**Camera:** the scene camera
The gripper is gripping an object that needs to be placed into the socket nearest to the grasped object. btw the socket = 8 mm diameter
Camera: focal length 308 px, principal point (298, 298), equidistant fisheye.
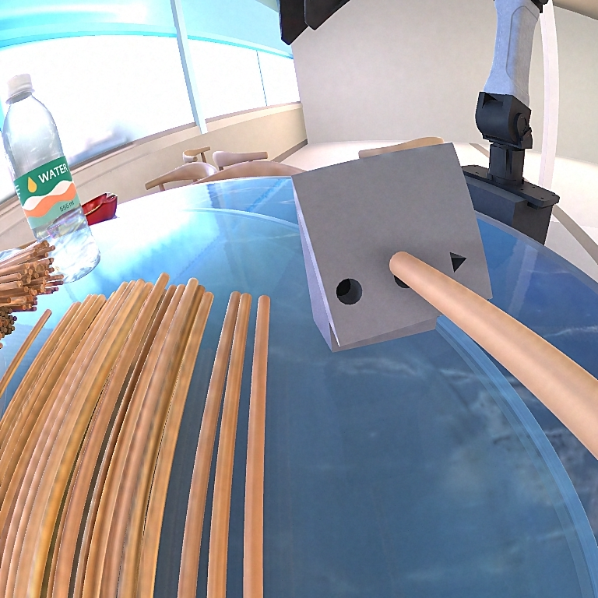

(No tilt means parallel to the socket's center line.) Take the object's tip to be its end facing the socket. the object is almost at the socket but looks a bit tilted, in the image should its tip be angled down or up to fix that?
its tip should be angled down.

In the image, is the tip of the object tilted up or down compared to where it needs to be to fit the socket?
up

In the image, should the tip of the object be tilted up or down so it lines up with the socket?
down

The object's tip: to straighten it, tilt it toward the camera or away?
Away, by 7°.

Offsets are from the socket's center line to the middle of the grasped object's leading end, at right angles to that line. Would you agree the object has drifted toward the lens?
Yes

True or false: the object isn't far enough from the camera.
True

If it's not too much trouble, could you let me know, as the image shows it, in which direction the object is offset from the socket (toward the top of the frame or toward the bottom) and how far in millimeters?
Toward the top of the frame, 3.3 mm

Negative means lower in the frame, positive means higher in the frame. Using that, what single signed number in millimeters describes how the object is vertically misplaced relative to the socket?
+3.3 mm
